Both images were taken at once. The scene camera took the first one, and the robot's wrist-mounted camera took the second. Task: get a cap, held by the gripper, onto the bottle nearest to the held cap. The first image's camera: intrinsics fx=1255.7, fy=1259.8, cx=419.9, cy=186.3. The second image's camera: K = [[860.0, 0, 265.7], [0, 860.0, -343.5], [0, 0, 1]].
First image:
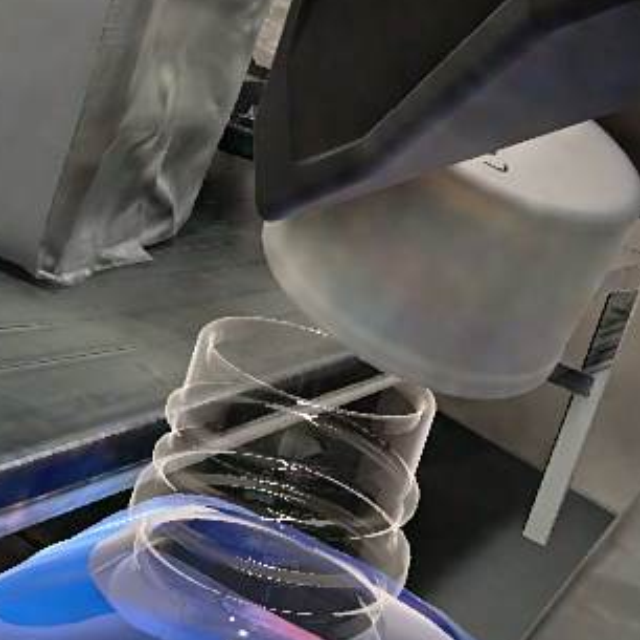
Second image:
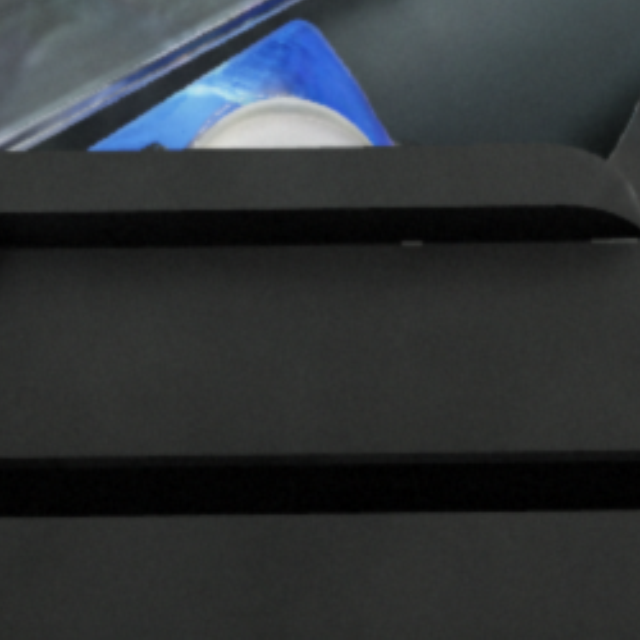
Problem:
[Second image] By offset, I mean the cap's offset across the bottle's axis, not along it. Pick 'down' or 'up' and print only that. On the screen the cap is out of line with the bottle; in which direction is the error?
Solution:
down
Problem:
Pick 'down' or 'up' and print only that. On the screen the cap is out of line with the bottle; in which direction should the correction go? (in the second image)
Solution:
up
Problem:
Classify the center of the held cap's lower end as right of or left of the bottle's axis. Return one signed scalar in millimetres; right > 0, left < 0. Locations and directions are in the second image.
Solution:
2.1
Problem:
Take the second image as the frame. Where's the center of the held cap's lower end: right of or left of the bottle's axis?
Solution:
Right
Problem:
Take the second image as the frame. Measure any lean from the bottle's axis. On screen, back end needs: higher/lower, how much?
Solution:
Higher, 19°
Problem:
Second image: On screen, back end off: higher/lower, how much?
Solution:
Lower, 19°
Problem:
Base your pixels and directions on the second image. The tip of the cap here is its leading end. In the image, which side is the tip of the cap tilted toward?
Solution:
Right
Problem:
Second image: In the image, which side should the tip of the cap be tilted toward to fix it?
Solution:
Left
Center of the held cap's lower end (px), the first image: [412, 286]
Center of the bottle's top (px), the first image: [319, 363]
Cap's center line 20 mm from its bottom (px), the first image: [482, 157]
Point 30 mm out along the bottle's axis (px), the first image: [391, 149]
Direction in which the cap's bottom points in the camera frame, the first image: [-0.42, 0.80, 0.43]
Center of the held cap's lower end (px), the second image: [284, 228]
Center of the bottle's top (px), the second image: [265, 180]
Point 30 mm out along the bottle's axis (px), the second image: [280, 141]
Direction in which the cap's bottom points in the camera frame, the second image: [0.01, 0.40, 0.92]
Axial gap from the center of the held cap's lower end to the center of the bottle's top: 15.3 mm
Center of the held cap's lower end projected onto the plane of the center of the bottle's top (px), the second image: [276, 243]
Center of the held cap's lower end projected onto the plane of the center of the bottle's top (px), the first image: [373, 397]
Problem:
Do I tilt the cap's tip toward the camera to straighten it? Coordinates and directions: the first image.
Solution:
Yes.
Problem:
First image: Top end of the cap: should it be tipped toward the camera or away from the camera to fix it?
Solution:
away
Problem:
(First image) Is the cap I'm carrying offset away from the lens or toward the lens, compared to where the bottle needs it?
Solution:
It's offset toward the lens.
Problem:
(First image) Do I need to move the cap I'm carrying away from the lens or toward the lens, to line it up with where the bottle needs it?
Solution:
I need to move it away from the lens.
